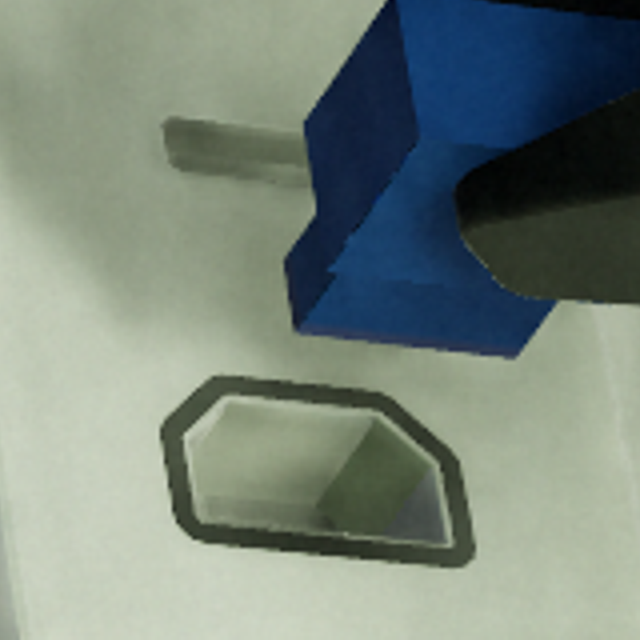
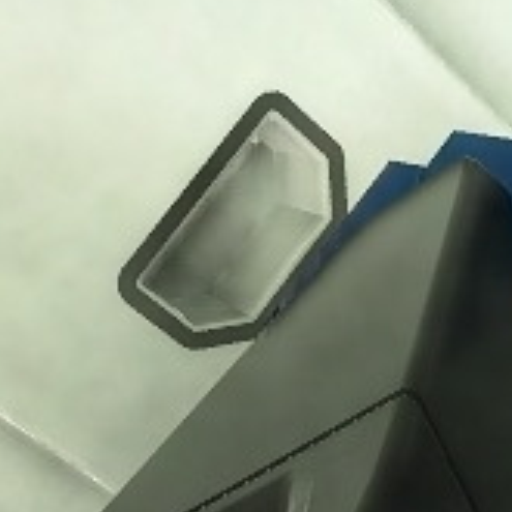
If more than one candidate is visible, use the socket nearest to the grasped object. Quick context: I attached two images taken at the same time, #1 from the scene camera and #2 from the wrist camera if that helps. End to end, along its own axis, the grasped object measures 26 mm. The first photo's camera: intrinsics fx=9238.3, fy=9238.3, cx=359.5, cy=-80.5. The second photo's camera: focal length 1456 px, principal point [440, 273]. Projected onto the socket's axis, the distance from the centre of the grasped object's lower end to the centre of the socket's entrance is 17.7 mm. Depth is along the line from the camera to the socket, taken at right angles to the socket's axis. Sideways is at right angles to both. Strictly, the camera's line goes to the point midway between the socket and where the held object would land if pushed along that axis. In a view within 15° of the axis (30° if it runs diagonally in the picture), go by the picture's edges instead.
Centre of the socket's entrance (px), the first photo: [314, 468]
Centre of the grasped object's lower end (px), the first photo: [397, 297]
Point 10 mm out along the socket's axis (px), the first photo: [370, 389]
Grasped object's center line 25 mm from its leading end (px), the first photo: [545, 90]
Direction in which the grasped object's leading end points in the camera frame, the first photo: [-0.39, 0.58, 0.72]
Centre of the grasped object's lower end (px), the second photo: [361, 272]
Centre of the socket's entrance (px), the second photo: [249, 232]
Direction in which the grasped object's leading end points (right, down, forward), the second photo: [-0.49, -0.15, 0.86]
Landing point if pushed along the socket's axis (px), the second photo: [273, 240]
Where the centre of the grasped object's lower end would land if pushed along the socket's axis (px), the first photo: [298, 440]
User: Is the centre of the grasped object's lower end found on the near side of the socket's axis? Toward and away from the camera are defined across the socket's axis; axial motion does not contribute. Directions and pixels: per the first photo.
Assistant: No
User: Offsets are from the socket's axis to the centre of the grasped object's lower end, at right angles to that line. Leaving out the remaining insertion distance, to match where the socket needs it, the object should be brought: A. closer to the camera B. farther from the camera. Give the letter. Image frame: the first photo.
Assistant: A
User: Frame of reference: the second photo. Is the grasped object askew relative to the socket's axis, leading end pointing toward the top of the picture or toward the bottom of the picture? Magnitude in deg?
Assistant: 0°
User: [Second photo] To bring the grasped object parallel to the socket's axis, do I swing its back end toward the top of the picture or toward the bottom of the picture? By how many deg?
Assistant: 0°
